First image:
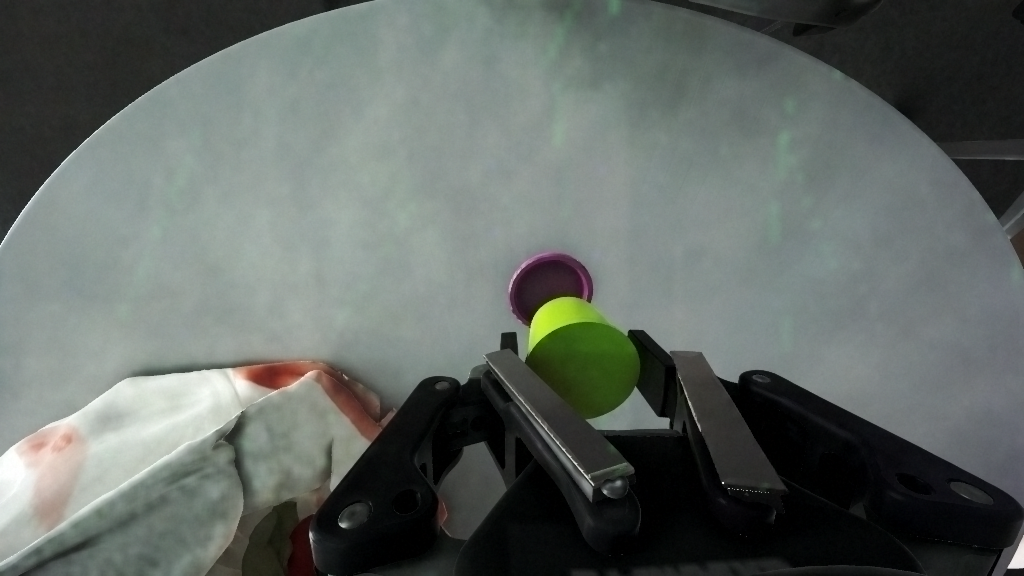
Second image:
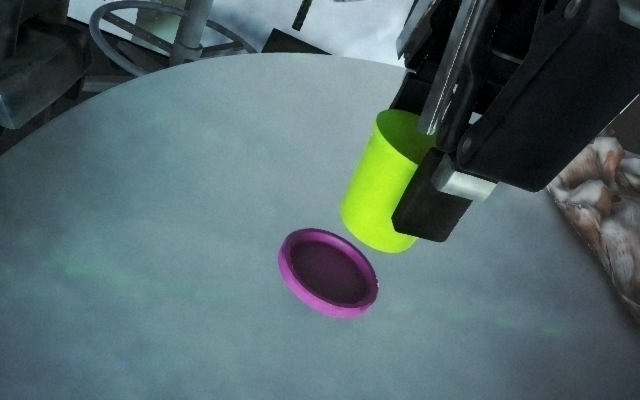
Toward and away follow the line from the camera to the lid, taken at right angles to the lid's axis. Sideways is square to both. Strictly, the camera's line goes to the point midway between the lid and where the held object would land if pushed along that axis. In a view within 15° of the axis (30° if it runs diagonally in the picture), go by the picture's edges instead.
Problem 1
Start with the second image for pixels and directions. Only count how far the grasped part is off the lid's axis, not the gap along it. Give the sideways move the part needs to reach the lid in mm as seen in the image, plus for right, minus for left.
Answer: -7.2 mm
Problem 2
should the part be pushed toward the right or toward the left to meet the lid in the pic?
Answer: toward the left
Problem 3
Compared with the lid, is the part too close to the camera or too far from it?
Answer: Too far
